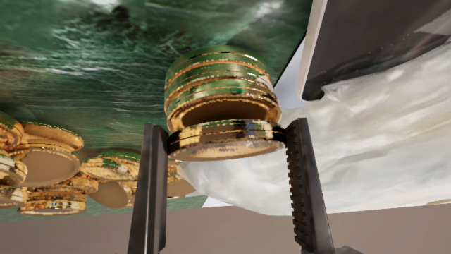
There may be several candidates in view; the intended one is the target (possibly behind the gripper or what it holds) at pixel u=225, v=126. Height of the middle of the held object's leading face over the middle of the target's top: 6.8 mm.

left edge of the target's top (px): (168, 131)
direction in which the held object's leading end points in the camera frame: [-0.09, -0.96, 0.26]
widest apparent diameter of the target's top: 115 px
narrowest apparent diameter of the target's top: 50 px
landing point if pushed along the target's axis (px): (225, 126)
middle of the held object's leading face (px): (225, 136)
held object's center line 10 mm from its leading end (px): (227, 151)
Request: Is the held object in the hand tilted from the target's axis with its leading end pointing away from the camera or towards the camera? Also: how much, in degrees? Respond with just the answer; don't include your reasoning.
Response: towards, 10 degrees
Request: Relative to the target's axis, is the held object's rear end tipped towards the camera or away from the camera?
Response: away
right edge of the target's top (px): (281, 120)
